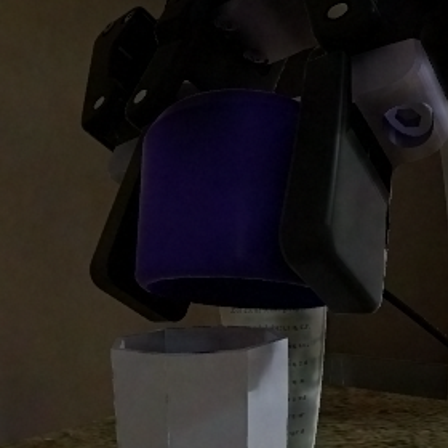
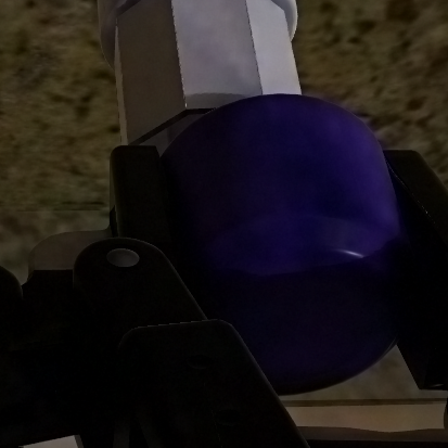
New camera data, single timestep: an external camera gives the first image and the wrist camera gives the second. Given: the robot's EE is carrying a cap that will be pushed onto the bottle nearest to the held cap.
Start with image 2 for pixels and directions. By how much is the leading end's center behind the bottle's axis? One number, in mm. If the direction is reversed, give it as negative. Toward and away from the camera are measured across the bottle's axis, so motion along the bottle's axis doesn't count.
-3
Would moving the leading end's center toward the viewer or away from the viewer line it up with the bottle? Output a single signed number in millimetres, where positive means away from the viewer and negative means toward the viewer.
3
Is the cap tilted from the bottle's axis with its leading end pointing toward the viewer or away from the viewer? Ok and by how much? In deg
Away, 14°
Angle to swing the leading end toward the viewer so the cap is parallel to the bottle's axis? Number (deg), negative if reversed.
14
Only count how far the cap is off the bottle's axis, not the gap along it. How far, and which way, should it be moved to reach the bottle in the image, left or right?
7 mm left
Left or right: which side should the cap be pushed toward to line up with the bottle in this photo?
left
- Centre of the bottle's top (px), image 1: (197, 338)
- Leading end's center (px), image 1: (240, 296)
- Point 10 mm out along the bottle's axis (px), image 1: (194, 280)
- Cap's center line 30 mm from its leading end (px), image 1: (244, 134)
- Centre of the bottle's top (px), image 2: (215, 162)
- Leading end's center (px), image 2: (264, 179)
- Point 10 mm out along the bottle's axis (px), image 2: (222, 213)
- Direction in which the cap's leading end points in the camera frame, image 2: [0.01, -0.71, 0.71]
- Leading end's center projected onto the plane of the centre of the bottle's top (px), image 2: (258, 145)
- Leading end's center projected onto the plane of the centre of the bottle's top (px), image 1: (242, 336)
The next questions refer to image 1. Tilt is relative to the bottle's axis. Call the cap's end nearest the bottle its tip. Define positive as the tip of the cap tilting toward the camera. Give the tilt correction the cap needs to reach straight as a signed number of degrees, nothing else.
-12
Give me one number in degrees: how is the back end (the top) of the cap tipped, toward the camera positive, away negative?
-12°
